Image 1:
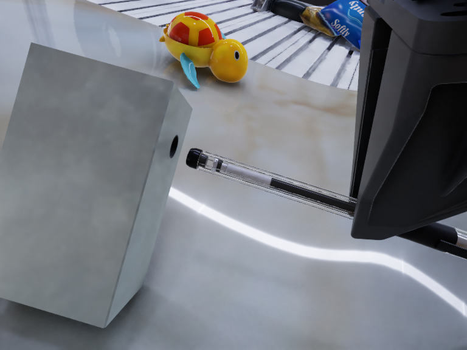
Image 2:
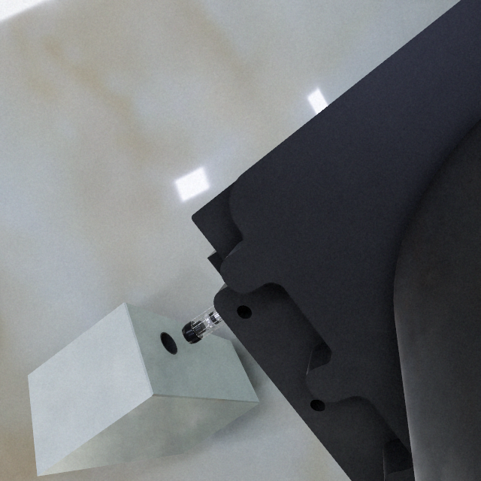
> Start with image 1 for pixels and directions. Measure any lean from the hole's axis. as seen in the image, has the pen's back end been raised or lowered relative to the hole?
it's been lowered.
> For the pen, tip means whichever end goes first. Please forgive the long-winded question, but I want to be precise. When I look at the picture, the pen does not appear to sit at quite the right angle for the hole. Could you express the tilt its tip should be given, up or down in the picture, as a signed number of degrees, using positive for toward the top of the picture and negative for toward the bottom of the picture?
-2°
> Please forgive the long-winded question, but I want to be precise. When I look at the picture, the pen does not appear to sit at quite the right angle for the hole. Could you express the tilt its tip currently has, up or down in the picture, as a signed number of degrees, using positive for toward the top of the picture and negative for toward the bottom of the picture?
+2°
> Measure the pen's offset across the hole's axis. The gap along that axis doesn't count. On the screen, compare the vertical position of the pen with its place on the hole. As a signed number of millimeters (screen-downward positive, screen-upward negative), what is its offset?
+2.3 mm
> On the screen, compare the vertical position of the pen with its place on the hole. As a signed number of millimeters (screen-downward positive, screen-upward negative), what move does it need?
-2.3 mm
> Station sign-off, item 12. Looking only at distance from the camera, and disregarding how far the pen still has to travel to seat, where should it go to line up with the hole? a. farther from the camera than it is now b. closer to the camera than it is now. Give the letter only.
a
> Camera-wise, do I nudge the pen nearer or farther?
farther
